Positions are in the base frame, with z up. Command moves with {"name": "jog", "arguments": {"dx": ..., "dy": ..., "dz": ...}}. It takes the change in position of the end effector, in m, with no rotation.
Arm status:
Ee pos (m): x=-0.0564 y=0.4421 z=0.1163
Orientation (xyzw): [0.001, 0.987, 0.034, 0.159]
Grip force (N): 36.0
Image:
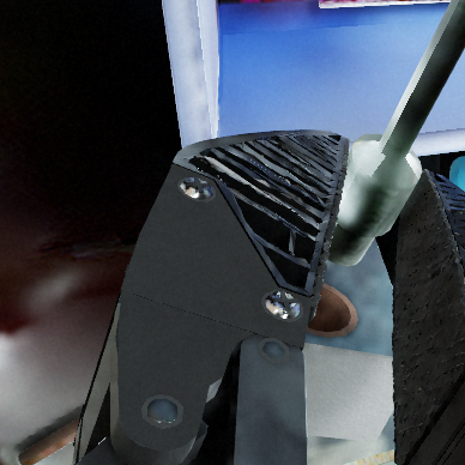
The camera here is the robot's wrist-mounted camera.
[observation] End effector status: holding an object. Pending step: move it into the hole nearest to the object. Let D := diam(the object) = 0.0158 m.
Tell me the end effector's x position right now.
-0.0564 m
